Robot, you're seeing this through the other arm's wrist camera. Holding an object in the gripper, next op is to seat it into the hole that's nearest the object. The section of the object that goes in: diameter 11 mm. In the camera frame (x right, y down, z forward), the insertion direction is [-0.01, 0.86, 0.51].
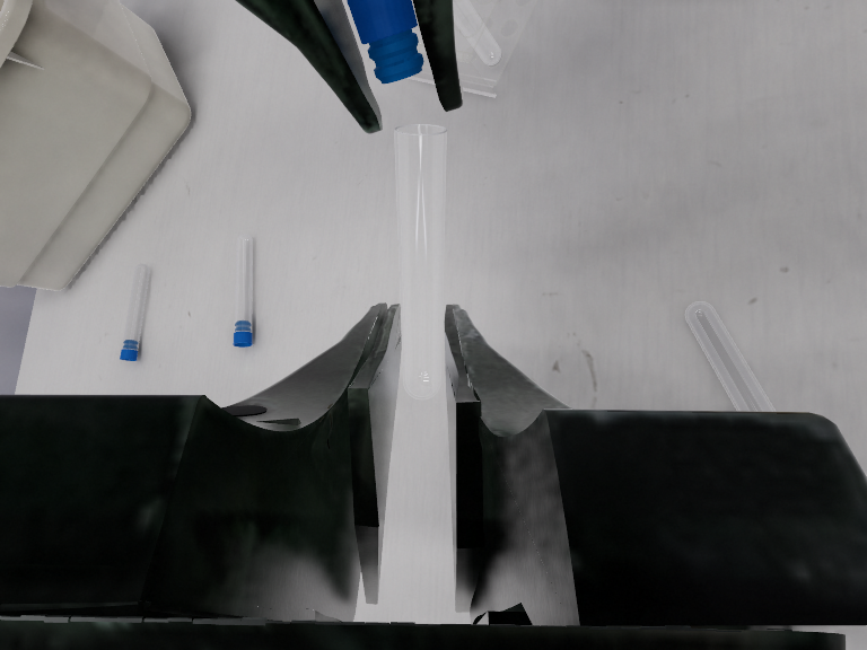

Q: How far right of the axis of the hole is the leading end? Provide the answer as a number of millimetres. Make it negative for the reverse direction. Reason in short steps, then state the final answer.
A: Leading end at [402, 76], hole at [420, 128]
Gap along the axis ≈ 10.5 mm
Pushed straight in, it lands at [403, 127]
Its miss has a component of 17.3 px left
Scale that way ≈ 4.39 px/mm
Offset = 17.3 / 4.39 = 3.9 mm
Answer: -3.9
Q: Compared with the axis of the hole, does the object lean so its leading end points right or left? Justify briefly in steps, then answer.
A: Leading end at [402, 76]
10 mm back along its center line: [387, 26]
If it were straight, that would be at [400, 24]
The difference has a component of 13.6 px left
At about 4.8 px/mm, that's 13.6 / 4.8 = 2.8 mm
Its tail end leans asin(2.8 / 10) = 16° that way, so its leading end points right
Answer: Right
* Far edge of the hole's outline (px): [420, 124]
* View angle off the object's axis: 84°
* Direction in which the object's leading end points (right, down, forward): [0.28, 0.81, 0.52]
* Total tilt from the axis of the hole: 17°
